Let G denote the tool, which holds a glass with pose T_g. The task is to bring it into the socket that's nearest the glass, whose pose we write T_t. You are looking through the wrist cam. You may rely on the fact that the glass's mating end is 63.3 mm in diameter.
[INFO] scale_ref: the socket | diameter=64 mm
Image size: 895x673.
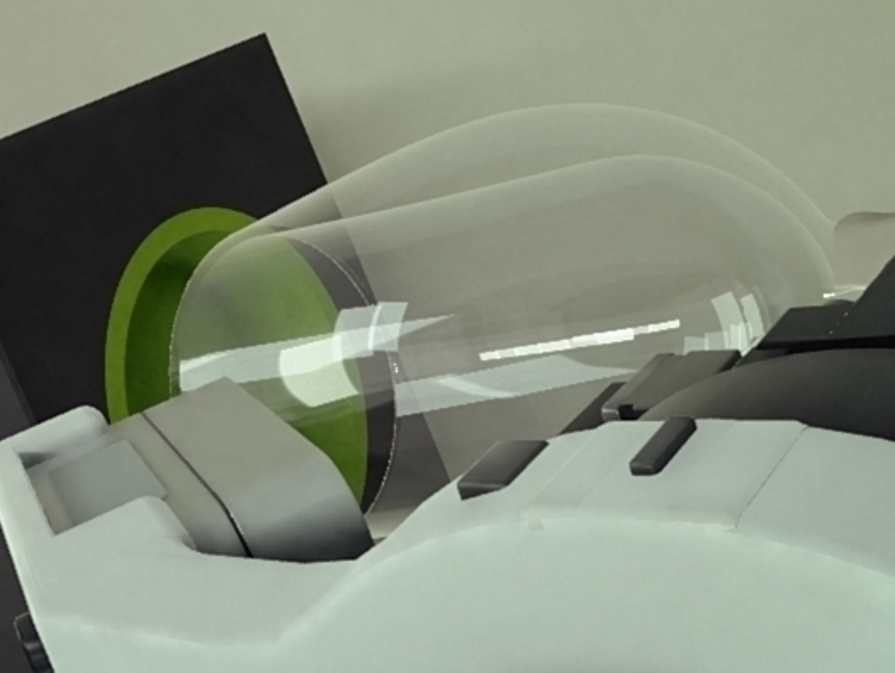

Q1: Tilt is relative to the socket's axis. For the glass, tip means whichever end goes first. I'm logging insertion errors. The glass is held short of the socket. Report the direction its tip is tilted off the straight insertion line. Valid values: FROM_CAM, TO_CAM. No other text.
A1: FROM_CAM
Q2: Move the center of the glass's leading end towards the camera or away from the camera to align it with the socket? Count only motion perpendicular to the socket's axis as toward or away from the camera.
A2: away
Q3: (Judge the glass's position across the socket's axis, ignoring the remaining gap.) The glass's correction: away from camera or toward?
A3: Away from the camera.
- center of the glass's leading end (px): [292, 389]
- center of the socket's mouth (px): [249, 399]
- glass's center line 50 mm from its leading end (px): [537, 344]
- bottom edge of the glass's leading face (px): [326, 556]
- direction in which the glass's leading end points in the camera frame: [-0.70, 0.20, 0.68]
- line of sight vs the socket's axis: 50.7°
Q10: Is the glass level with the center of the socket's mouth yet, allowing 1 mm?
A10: no
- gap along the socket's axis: 16.4 mm
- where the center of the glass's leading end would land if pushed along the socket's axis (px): [221, 405]
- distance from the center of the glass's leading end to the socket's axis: 8.1 mm
